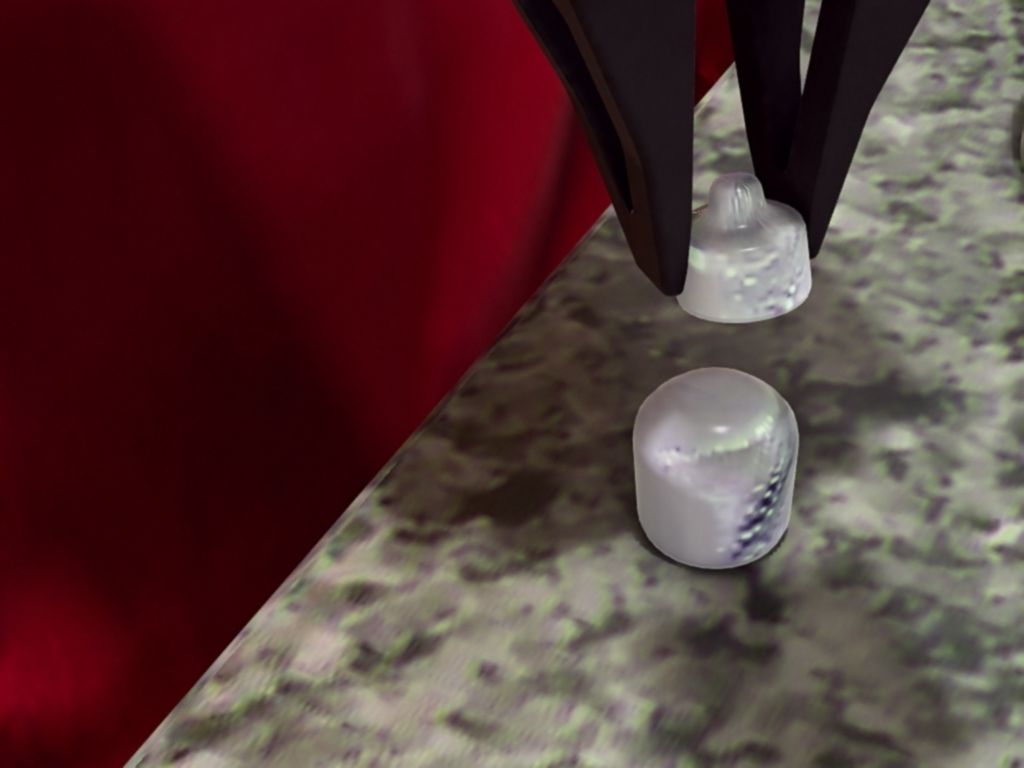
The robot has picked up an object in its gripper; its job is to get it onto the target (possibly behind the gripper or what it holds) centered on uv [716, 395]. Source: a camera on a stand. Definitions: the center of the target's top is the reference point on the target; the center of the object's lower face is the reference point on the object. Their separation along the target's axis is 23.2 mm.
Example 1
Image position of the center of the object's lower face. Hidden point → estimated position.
(743, 294)
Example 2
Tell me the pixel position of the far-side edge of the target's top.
(717, 363)
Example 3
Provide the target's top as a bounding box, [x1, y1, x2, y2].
[668, 364, 764, 427]
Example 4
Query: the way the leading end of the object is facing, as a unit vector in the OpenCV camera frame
[0.12, 0.87, 0.48]
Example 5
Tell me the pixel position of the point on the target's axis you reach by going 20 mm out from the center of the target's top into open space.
(718, 307)
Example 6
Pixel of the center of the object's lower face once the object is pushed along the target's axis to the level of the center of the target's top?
(740, 396)
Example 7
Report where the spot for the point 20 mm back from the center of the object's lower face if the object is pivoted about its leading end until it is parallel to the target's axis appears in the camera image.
(746, 197)
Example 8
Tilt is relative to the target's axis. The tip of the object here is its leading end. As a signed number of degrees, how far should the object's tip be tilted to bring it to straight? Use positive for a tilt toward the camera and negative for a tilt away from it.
-12°
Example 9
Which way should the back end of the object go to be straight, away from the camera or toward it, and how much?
Toward the camera, 12 degrees.
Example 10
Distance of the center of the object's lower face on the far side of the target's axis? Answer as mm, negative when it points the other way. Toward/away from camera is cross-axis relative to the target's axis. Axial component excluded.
0
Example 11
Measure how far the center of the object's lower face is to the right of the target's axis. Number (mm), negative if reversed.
4
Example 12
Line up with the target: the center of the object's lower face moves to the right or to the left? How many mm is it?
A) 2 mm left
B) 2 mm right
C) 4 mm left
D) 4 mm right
C
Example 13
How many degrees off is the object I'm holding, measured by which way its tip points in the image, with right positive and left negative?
6°
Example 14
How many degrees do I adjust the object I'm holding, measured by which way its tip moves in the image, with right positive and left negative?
-6°
